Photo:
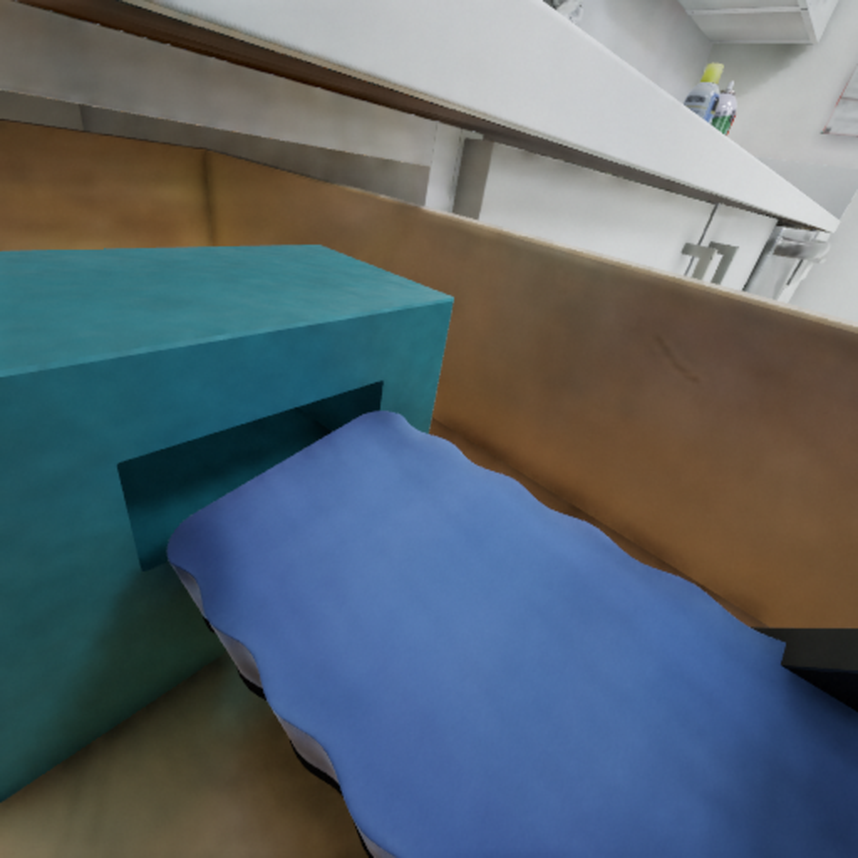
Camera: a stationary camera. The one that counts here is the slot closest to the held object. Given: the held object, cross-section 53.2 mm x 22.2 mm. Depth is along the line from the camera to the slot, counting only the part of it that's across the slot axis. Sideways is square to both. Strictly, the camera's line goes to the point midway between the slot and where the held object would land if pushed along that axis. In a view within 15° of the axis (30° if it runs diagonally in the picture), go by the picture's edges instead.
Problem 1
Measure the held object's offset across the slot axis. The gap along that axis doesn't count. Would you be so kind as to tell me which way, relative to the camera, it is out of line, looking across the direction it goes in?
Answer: Away from the camera
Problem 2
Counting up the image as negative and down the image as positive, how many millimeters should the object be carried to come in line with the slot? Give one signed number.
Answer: -3.2 mm
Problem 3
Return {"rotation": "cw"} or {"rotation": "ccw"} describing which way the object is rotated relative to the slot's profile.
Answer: {"rotation": "ccw"}
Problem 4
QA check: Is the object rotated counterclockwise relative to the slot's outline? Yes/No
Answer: Yes
